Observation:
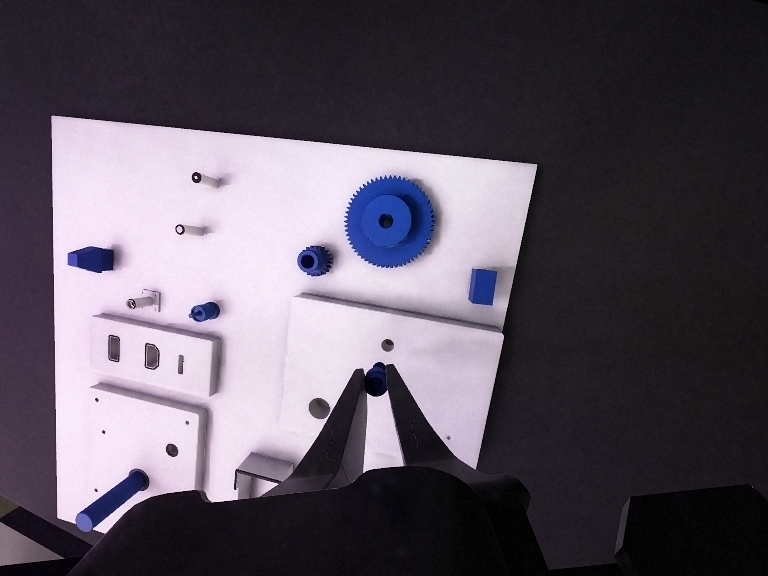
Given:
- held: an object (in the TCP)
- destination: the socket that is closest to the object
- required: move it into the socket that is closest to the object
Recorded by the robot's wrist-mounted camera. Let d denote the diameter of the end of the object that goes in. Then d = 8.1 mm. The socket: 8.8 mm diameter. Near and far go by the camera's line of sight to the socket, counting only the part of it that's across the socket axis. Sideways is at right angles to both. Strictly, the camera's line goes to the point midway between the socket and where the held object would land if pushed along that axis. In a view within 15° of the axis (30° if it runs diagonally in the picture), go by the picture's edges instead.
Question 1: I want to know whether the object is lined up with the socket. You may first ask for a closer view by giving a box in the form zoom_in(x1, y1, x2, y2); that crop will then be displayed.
zoom_in(330, 320, 430, 420)
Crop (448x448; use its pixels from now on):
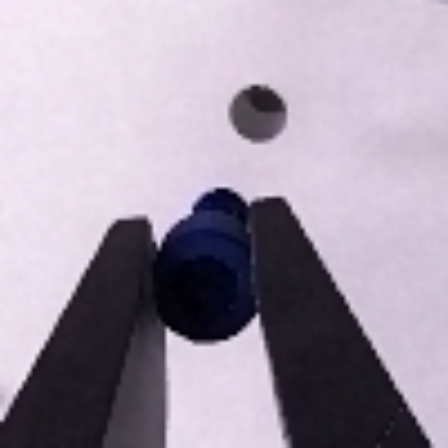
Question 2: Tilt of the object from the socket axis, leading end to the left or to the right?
left
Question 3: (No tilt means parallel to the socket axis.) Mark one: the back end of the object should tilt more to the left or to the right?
left
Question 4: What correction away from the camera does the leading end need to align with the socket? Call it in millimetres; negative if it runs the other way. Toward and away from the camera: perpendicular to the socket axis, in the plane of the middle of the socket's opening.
-4.0
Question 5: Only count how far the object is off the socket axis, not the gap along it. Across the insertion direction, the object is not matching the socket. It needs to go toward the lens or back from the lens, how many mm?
Toward the lens, 4.0 mm.
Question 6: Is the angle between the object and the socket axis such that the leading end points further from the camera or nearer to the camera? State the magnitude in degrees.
further, 9.4 deg
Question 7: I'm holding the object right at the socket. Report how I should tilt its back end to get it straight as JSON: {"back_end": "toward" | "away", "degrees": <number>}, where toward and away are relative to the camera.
{"back_end": "away", "degrees": 9.4}
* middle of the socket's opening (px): [258, 114]
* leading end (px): [221, 217]
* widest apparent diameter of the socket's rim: 58 px
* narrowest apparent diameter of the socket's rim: 54 px
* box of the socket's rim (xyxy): [230, 86, 286, 141]
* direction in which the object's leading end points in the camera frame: [0.04, 0.02, 1.00]
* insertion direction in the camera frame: [0.15, -0.11, 0.98]
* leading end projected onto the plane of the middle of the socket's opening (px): [253, 138]
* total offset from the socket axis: 4.1 mm
